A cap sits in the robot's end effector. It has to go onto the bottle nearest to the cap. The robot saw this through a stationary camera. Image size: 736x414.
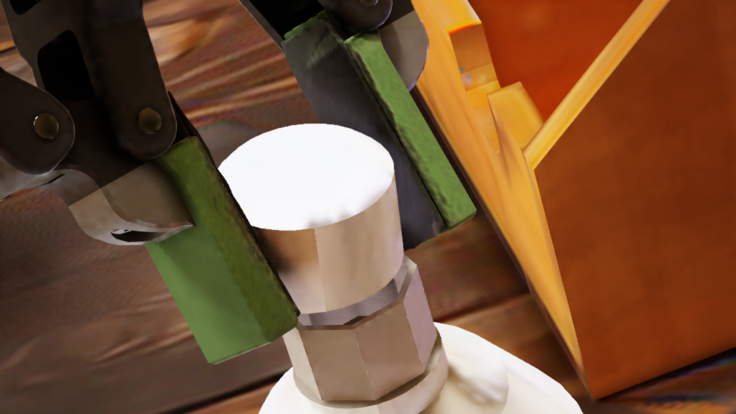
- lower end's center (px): (314, 259)
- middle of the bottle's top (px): (344, 284)
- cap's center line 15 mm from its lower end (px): (304, 192)
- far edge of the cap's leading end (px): (299, 211)
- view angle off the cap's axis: 54.7 deg
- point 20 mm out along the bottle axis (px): (317, 198)
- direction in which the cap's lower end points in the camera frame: [0.10, 0.82, 0.56]
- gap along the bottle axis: 6.2 mm
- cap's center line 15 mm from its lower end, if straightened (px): (293, 195)
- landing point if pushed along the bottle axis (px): (323, 285)
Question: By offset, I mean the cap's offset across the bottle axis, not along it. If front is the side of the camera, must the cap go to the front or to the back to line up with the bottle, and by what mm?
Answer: To the front, 1.6 mm.
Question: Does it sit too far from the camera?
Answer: Yes.
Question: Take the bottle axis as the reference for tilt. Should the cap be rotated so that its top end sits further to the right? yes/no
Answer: no
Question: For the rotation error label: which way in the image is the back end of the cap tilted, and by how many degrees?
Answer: Right, 8.1°
